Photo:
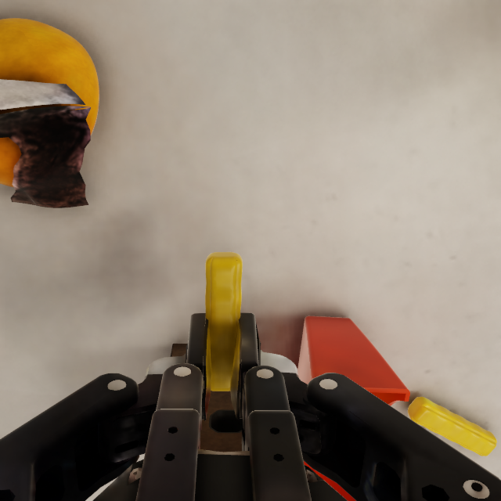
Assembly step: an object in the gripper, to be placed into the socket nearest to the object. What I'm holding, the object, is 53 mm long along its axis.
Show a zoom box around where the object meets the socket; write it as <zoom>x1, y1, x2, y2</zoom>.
<zoom>130, 230, 360, 460</zoom>
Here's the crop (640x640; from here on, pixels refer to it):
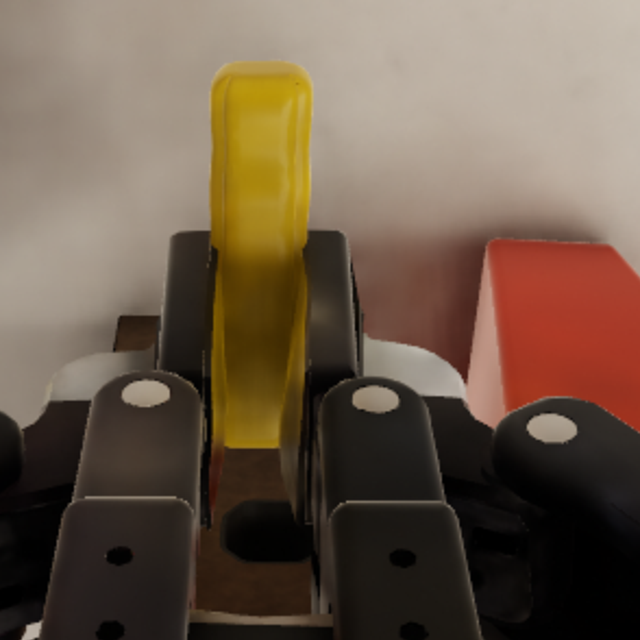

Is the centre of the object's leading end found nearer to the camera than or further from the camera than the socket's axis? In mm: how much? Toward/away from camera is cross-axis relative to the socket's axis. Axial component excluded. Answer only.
0.3 mm further

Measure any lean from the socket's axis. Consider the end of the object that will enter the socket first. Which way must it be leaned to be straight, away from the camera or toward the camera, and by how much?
Away from the camera, 6°

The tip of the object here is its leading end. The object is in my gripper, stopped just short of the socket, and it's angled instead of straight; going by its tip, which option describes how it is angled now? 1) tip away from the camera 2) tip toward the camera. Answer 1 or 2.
2

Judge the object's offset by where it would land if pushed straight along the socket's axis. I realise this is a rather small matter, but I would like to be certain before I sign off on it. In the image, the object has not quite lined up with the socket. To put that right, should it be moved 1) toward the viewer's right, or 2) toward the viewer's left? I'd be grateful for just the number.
1

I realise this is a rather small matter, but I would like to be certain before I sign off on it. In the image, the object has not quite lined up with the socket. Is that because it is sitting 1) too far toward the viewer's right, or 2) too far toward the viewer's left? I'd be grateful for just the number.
2

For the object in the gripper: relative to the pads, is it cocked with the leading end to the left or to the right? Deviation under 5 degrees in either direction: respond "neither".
neither

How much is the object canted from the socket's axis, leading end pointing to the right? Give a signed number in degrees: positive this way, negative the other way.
+1

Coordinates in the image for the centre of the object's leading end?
(254, 433)

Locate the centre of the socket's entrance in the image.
(273, 531)

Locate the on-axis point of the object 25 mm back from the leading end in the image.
(257, 267)

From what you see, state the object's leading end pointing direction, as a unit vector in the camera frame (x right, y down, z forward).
[-0.03, 0.96, 0.28]

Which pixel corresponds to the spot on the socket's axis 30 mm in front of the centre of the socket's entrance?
(280, 351)

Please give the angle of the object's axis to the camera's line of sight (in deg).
60

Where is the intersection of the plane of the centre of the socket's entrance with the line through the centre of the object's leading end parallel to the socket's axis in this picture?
(251, 529)

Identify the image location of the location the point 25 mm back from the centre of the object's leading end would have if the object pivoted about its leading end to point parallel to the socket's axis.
(259, 276)

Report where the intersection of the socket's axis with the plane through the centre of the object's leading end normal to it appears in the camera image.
(277, 435)
